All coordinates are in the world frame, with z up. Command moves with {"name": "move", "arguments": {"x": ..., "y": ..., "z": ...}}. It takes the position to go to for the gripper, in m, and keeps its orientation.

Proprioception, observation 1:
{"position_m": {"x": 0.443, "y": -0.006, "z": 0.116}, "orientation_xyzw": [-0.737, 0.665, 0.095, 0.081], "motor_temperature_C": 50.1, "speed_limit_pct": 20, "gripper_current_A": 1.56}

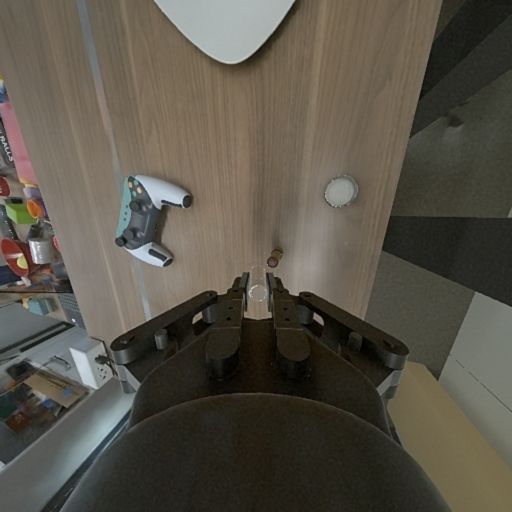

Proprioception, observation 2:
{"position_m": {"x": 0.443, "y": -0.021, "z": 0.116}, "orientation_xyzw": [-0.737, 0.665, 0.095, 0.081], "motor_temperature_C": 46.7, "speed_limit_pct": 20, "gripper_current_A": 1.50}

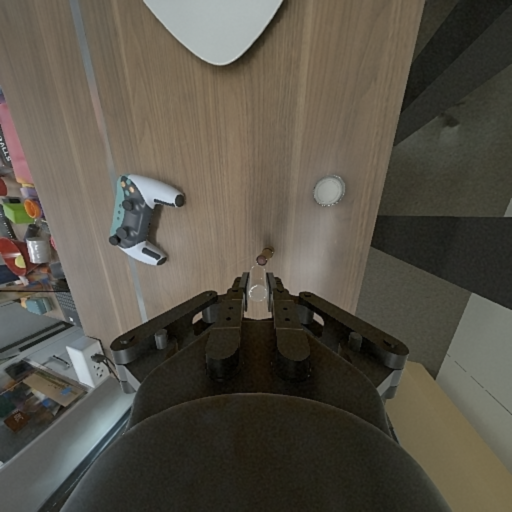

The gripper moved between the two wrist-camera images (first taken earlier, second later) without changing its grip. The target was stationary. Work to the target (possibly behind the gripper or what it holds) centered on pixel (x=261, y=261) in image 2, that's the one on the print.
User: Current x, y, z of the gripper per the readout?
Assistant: {"x": 0.443, "y": -0.021, "z": 0.116}
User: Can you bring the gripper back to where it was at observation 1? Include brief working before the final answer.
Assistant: Now at {"x": 0.443, "y": -0.021, "z": 0.116}
Move by {"x": 0.000, "y": 0.015, "z": 0.000}
x: 0.443 + 0.000 = 0.443
y: -0.021 + 0.015 = -0.006
z: 0.116 + 0.000 = 0.116
=> {"name": "move", "arguments": {"x": 0.443, "y": -0.006, "z": 0.116}}
